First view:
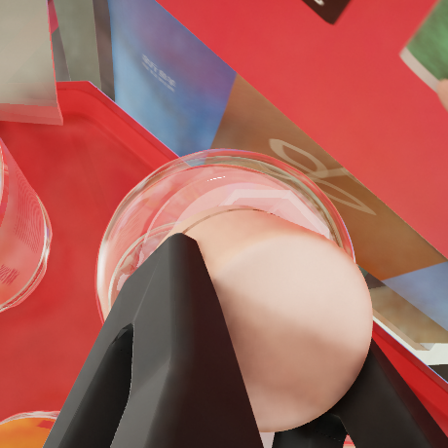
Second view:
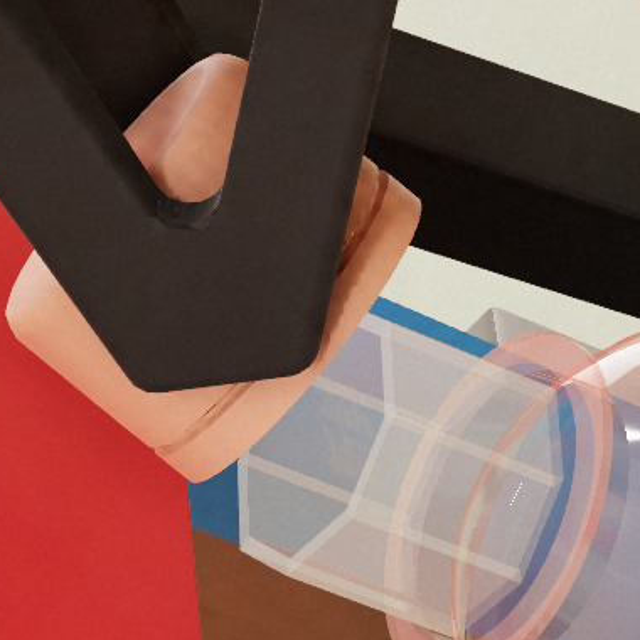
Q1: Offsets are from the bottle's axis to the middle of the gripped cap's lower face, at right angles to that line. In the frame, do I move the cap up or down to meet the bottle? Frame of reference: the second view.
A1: down

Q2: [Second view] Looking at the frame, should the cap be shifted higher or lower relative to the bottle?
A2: Lower

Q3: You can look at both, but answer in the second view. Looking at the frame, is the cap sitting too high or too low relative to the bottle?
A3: Too high

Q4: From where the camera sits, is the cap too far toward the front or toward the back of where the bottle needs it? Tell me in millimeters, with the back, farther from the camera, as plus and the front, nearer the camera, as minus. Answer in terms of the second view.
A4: -7.0 mm

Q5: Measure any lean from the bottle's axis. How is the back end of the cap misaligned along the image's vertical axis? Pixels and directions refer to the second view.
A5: Tilted up

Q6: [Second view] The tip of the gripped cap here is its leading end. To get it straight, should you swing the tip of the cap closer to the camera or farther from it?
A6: farther

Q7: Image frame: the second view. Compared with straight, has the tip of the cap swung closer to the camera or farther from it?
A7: closer
